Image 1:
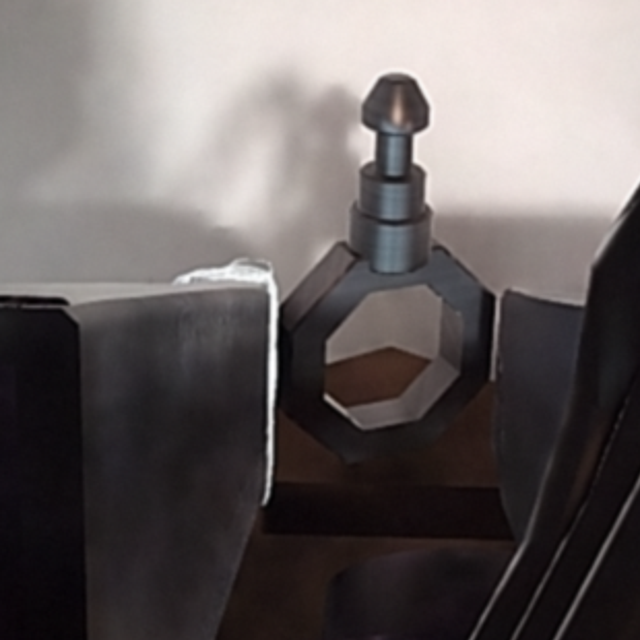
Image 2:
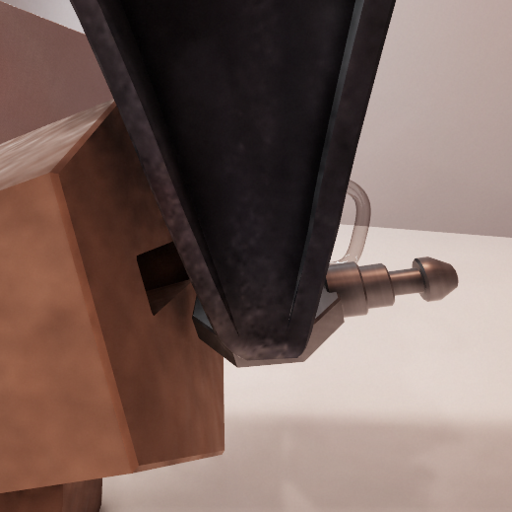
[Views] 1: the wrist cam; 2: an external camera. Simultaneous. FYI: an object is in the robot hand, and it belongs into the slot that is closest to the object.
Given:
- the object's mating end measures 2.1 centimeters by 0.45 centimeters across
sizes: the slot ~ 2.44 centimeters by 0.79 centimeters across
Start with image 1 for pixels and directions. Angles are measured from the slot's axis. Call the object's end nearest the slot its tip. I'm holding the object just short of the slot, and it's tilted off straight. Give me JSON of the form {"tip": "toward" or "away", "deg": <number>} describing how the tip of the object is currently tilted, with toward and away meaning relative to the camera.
{"tip": "toward", "deg": 6}

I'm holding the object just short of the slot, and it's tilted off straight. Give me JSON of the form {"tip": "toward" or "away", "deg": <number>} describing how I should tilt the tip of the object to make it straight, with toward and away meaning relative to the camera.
{"tip": "away", "deg": 6}

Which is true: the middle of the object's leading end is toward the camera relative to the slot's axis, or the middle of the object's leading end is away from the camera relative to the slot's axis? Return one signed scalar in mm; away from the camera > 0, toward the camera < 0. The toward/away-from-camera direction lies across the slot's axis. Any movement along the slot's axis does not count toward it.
7.2

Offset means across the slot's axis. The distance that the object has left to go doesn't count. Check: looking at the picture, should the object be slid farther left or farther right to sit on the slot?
Farther right

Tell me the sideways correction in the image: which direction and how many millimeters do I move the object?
Right, 1.6 mm

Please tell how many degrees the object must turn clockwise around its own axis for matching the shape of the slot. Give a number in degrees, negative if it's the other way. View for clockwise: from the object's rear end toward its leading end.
25

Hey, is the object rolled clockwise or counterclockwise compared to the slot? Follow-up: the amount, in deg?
counterclockwise, 25 degrees

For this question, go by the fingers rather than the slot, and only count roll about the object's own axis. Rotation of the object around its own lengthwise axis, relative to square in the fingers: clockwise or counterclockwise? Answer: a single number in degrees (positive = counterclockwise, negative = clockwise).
24
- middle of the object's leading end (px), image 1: (379, 446)
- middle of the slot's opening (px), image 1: (393, 510)
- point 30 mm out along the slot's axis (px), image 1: (408, 224)
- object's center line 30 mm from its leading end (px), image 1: (393, 148)
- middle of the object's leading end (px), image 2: (198, 308)
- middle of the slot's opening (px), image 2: (171, 268)
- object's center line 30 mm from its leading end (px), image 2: (402, 282)
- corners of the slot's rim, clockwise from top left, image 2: (135, 256), (184, 236), (196, 277), (152, 316)
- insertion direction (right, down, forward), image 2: [-0.93, 0.30, 0.23]
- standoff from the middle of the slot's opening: 2.1 mm
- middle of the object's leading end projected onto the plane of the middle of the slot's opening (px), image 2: (186, 311)
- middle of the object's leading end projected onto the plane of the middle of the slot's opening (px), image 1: (379, 463)

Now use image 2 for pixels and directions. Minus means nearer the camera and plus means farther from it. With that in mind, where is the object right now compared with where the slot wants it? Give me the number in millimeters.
+2.4 mm

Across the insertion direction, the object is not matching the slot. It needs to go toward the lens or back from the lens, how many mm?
Toward the lens, 2.4 mm.

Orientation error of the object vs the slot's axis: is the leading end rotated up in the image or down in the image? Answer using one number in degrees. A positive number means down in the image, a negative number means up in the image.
-6

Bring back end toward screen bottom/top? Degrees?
Toward screen top, 6°

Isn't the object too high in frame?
No

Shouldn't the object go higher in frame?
Yes
